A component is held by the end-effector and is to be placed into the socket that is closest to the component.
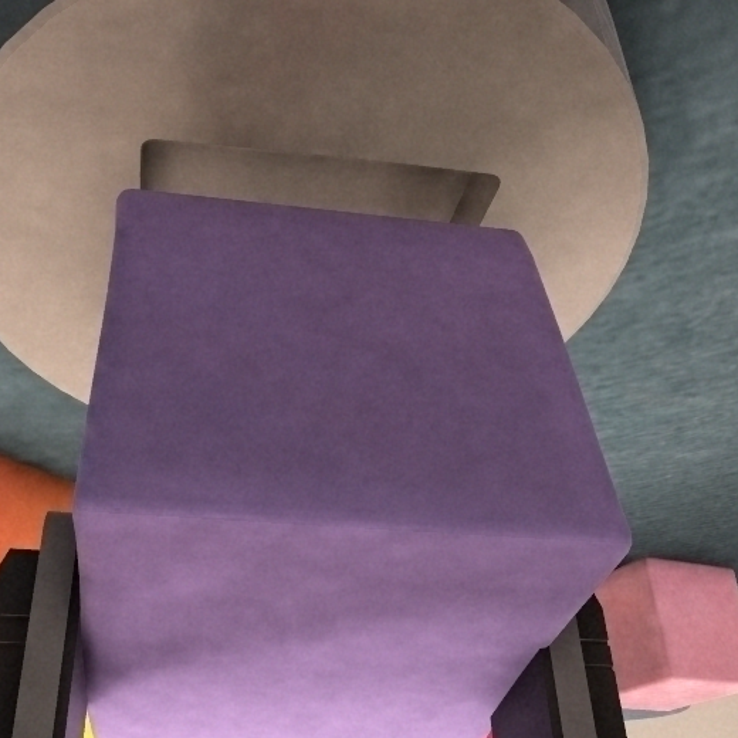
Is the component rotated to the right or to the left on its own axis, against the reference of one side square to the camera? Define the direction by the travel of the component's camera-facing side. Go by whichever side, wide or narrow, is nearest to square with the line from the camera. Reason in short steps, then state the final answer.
Across its leading end, its midline runs from (124, 350) to (463, 378)
Square to the camera, that would run from (128, 375) to (470, 353)
So it's rolled about 11° to the right
=> right
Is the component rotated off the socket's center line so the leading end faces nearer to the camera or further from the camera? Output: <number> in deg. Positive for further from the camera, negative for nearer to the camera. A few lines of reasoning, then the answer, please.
If it were straight, the component would be seen about 55° from end-on
It's seen about 40° from end-on
Its tail end leans 55 - 40 = 15° nearer to the camera, so its leading end points further from the camera
=> 15
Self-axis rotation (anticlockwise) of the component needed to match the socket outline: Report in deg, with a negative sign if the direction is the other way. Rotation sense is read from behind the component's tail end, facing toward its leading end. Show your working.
Across its leading end, its midline runs from (124, 350) to (463, 378)
Matched to the socket, that would run from (124, 346) to (462, 381)
So it's rolled about 1° anticlockwise
=> -1
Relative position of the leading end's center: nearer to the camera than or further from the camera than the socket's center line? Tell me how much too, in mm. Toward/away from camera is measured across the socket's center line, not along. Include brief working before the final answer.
Leading end at (298, 364), socket at (296, 283)
Gap along the axis ≈ 31.8 mm
Pushed straight in, it lands at (291, 242)
Its miss has a component of 41.4 px nearer to the camera
Scale that way ≈ 3.12 px/mm
Offset = 41.4 / 3.12 = 13.3 mm
=> nearer, 13.3 mm
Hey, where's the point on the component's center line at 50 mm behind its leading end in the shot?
(310, 564)
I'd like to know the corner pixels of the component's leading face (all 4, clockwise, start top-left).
(118, 182), (523, 226), (420, 487), (128, 469)
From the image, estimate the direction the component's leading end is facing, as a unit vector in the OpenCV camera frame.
[-0.03, -0.80, 0.60]
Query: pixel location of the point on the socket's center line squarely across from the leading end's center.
(303, 400)
